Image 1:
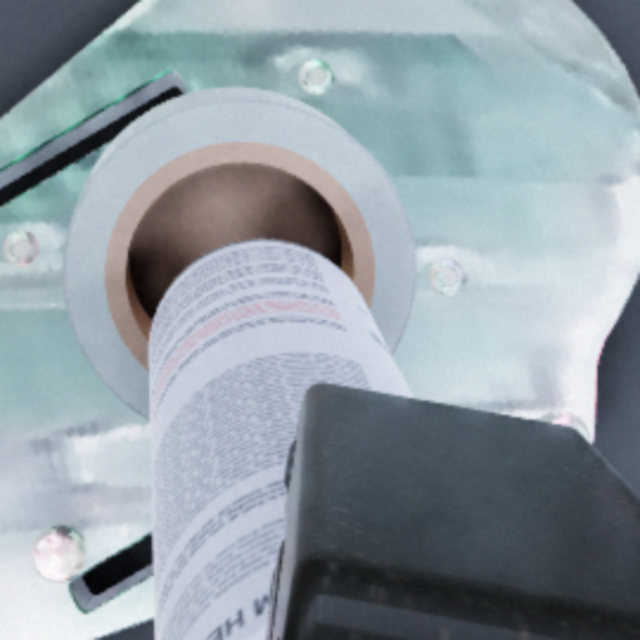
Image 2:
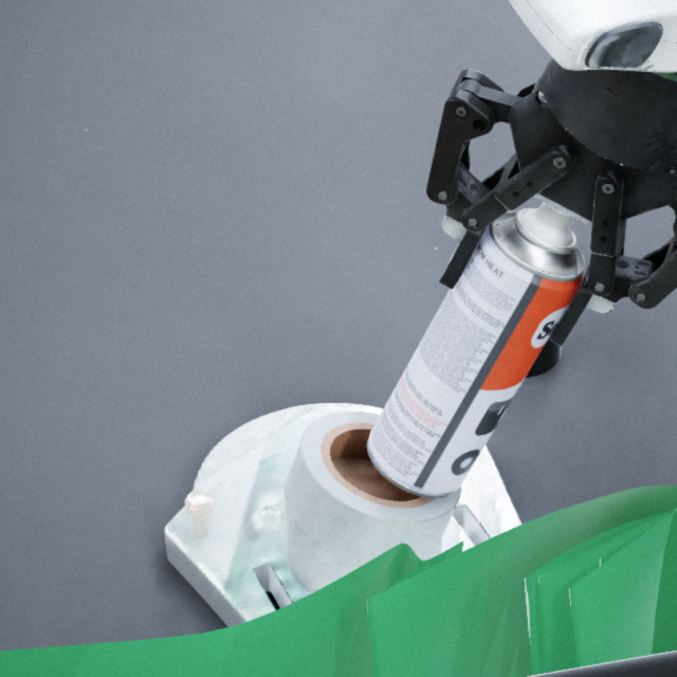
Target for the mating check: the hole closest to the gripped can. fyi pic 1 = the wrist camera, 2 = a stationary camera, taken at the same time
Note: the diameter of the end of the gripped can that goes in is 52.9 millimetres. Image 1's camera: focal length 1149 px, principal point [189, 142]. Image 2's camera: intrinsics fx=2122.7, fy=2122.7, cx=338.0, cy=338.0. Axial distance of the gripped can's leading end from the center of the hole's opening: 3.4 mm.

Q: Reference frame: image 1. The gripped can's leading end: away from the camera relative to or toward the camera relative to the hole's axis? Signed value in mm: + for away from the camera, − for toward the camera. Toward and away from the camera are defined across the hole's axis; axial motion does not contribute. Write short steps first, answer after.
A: Image 1: leading end at [259, 340], hole at [240, 275]
Image 2: leading end at [413, 463], hole at [381, 464]
Let g be the gap along the axis, d the offset away from image 1's camera, and s the offset to the right in image 1
s ≈ 0.6 mm
In image 1 it looks 16.1 mm out along the axis: 0.26 g + 0.97 d = 16.1
In image 2 it looks 6.5 mm out along the axis: 0.81 g + 0.22 d + 0.54 s = 6.5
Solving: g = 3.4 mm, d = 15.7 mm
So: 15.7
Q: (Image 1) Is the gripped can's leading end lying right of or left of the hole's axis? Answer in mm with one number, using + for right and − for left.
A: 0.6
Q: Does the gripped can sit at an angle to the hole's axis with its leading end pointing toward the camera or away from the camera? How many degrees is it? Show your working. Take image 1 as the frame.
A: If it were straight, the gripped can would be seen about 18° from end-on
It's seen about 24° from end-on
Its back end leans 24 - 18 = 6° away from the camera, so its leading end points toward the camera
So: toward, 6°
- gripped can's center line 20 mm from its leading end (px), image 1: [268, 377]
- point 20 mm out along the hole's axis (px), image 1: [245, 298]
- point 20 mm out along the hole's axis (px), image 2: [394, 434]
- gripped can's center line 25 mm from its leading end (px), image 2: [434, 427]
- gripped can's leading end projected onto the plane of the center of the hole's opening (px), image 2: [410, 468]
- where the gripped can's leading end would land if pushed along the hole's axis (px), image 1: [258, 336]
